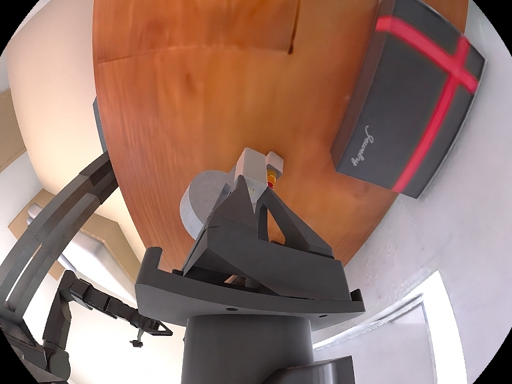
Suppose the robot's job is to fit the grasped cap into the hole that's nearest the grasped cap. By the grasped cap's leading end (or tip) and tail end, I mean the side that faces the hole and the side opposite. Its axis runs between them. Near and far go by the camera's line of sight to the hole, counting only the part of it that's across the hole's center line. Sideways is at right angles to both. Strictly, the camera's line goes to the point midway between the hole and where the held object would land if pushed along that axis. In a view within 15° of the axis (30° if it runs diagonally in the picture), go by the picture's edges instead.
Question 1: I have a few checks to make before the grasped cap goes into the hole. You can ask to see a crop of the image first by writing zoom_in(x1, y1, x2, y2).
zoom_in(150, 120, 280, 250)
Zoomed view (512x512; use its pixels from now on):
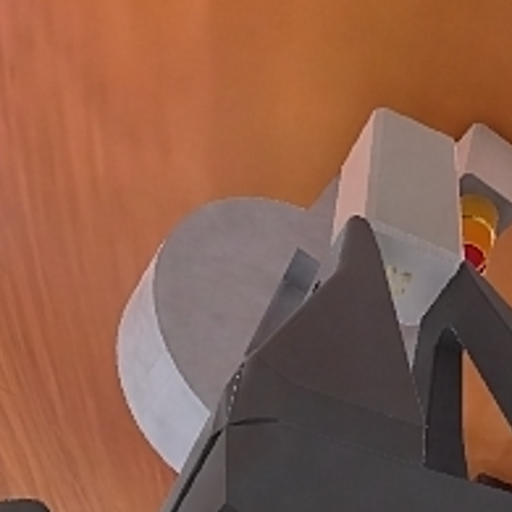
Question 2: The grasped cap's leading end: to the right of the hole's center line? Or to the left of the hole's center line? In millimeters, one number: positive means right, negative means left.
-0.7
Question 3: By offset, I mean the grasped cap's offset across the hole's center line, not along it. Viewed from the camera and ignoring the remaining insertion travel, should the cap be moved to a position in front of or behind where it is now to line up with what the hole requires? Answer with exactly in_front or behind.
behind
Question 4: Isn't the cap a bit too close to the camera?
Yes
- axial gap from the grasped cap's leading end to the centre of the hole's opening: 35.5 mm
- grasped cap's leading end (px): (374, 246)
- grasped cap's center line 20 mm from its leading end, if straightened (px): (426, 188)
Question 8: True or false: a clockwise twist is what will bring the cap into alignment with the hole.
True
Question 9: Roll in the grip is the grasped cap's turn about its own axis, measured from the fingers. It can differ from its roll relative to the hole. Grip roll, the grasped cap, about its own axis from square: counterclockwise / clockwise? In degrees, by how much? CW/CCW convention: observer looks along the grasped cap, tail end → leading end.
clockwise, 0.3°
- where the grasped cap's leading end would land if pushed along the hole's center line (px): (297, 332)
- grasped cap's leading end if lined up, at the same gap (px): (386, 237)
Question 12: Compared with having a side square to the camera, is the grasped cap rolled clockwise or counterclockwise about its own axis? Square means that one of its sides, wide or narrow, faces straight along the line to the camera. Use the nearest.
counterclockwise
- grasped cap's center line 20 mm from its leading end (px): (416, 181)
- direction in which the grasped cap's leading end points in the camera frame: [-0.47, 0.66, 0.59]
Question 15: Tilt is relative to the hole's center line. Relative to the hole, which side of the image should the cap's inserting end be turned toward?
Left
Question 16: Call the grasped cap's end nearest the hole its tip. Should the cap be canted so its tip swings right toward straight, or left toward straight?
Left
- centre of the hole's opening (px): (309, 322)
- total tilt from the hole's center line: 7.7°
